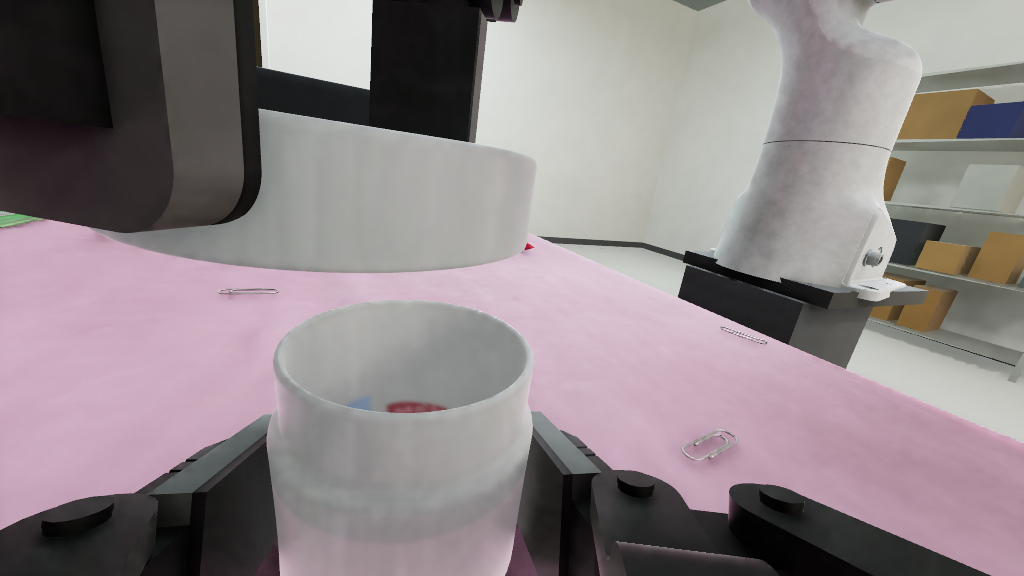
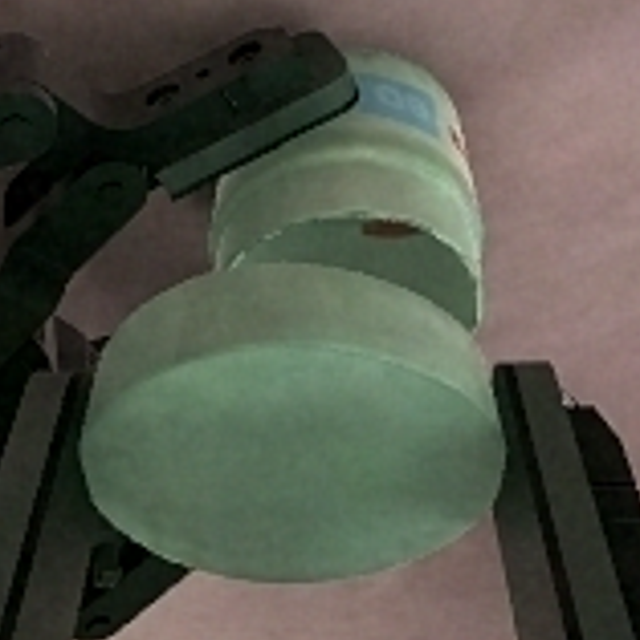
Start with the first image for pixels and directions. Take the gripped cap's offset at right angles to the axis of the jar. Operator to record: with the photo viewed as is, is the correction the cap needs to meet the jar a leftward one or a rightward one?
Rightward
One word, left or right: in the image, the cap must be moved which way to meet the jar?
right
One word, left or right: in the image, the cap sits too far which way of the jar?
left
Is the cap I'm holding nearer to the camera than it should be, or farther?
It's nearer than it should be.
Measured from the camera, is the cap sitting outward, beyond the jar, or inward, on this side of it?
Inward
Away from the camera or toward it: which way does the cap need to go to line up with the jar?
away
